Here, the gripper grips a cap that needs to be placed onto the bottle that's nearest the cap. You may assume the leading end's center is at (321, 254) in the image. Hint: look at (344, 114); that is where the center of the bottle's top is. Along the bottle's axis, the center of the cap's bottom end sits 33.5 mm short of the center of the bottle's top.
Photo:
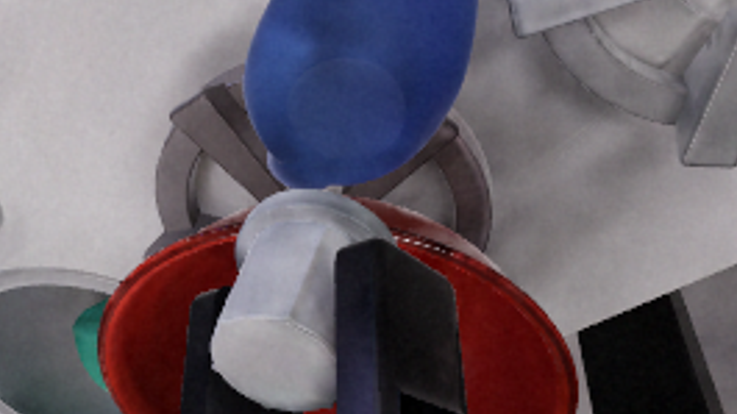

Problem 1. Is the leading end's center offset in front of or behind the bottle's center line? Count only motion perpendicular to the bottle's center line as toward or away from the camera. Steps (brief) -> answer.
Leading end at (321, 254), bottle at (344, 114)
Gap along the axis ≈ 33.5 mm
Pushed straight on, it lands at (342, 137)
Its miss has a component of 22.3 px away from the viewer
Scale that way ≈ 4.38 px/mm
Offset = 22.3 / 4.38 = 5.1 mm
=> Behind
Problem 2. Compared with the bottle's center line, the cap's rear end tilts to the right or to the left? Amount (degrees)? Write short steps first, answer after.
Leading end at (321, 254)
20 mm back along its center line: (284, 347)
If it were straight, that would be at (303, 353)
The difference has a component of 19.4 px to the left
At about 7.26 px/mm, that's 19.4 / 7.26 = 2.7 mm
Its rear end leans asin(2.7 / 20) = 8° that way, so its leading end points to the right
=> 8 degrees left
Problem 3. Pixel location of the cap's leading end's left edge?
(243, 232)
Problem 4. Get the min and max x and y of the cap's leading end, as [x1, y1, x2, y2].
[243, 186, 402, 313]
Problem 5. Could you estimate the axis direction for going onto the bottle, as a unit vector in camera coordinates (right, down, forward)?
[0.12, -0.65, 0.75]
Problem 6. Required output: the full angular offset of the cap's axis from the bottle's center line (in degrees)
8
